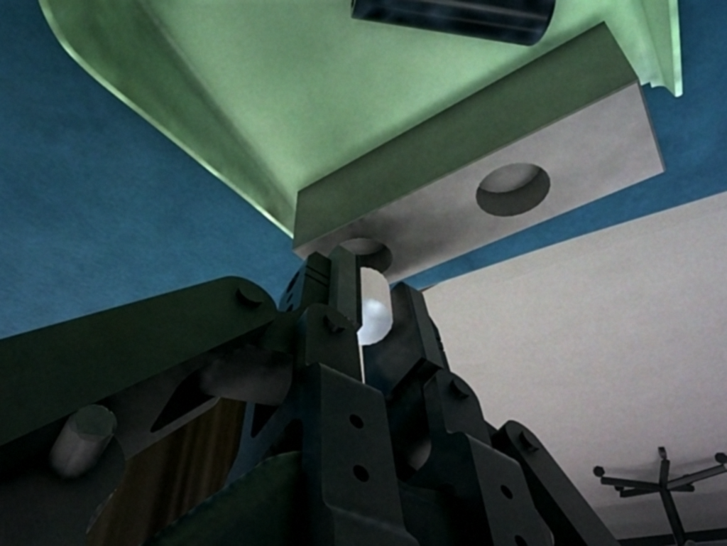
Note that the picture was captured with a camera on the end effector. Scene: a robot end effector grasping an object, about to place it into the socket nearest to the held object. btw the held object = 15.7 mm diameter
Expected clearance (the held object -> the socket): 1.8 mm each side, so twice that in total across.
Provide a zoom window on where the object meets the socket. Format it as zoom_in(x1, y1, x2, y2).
zoom_in(240, 170, 420, 350)
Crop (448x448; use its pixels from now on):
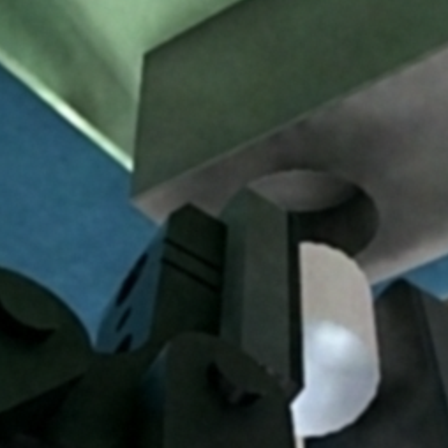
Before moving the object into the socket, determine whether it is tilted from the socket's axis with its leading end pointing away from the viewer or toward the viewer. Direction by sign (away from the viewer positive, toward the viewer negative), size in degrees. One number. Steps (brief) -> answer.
If it were straight, the object would be seen about 54° from end-on
It's seen about 31° from end-on
Its tail end leans 54 - 31 = 23° toward the viewer, so its leading end points away from the viewer
Final answer: 23
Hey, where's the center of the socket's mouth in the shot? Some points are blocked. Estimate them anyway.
[301, 222]
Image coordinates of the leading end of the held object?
[304, 300]
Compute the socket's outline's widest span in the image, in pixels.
157
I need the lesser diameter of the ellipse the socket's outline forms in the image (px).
99
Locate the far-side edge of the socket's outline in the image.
[302, 270]
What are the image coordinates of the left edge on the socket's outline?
[222, 223]
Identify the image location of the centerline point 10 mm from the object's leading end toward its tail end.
[305, 347]
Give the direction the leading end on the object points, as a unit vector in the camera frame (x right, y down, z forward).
[-0.01, -0.49, 0.87]
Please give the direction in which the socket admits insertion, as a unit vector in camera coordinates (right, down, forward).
[-0.01, -0.79, 0.61]
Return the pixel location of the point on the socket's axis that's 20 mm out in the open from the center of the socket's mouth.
[303, 358]
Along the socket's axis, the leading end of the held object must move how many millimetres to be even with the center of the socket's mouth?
12.3 mm
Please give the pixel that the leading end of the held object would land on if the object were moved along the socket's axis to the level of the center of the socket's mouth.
[303, 219]
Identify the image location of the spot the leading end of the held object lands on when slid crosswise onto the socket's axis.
[302, 303]
